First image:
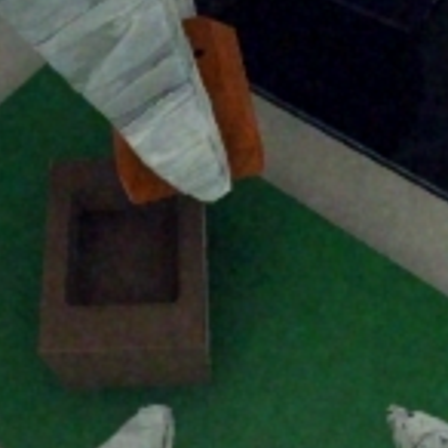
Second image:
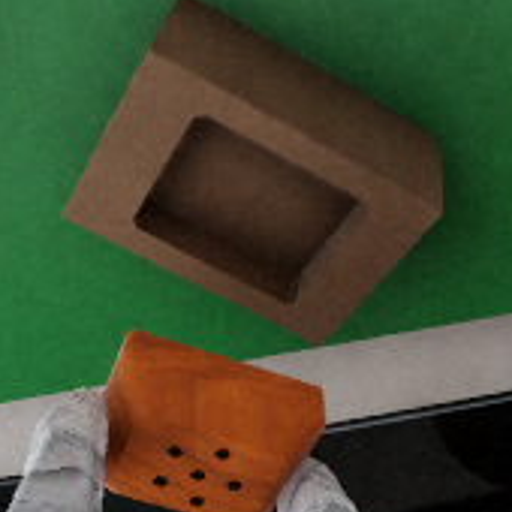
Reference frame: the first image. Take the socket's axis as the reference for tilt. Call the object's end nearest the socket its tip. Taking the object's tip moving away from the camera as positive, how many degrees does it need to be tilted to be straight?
6°

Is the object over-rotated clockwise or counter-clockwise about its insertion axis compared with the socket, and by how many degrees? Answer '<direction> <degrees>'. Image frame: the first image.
counter-clockwise 7

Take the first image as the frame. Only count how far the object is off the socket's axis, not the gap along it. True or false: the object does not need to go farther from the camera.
True

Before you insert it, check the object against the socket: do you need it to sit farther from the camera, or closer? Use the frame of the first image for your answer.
Closer

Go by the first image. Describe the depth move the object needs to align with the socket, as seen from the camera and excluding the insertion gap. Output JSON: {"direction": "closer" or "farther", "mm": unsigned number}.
{"direction": "closer", "mm": 4.0}

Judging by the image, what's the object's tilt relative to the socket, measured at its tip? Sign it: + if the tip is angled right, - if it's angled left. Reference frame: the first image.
9°

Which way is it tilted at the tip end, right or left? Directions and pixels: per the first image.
right

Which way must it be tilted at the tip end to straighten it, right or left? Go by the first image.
left

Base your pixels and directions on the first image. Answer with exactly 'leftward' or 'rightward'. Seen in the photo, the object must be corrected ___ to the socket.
leftward
